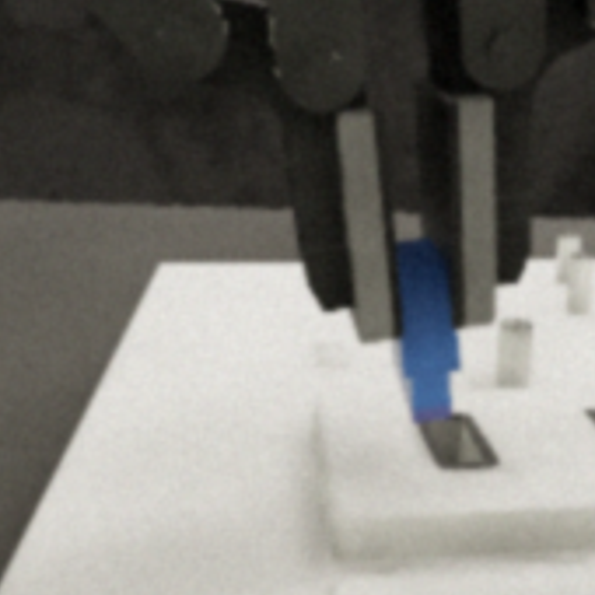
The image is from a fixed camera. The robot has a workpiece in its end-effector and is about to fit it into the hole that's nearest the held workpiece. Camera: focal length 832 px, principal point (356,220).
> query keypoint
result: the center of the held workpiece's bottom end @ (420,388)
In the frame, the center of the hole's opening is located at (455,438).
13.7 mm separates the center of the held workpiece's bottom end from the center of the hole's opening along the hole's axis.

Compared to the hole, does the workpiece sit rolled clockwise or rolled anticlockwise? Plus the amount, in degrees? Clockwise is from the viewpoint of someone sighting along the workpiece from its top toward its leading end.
1° anticlockwise
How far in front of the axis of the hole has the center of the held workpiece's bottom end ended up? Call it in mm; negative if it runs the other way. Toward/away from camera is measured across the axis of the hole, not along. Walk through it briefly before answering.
Leading end at (420,388), hole at (455,438)
Gap along the axis ≈ 13.7 mm
Pushed straight in, it lands at (418,461)
Its miss has a component of 25.3 px toward the viewer
Scale that way ≈ 2.43 px/mm
Offset = 25.3 / 2.43 = 10.4 mm
So: +10.4
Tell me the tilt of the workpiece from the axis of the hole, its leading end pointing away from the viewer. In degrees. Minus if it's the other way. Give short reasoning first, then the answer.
If it were straight, the workpiece would be seen about 68° from end-on
It's seen about 54° from end-on
Its top leans 68 - 54 = 14° toward the viewer, so its leading end points away from the viewer
So: +14
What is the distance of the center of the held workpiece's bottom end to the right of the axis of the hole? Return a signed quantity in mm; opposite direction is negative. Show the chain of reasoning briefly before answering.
Leading end at (420,388), hole at (455,438)
Gap along the axis ≈ 13.7 mm
Pushed straight in, it lands at (418,461)
Its miss has a component of 35.7 px to the left
Scale that way ≈ 5.49 px/mm
Offset = 35.7 / 5.49 = 6.5 mm
So: -6.5
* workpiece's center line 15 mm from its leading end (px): (416,314)
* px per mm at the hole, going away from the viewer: 2.3
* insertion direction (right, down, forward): [-0.02, 0.98, 0.18]
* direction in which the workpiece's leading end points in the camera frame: [0.08, 0.91, 0.41]
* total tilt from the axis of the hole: 15°
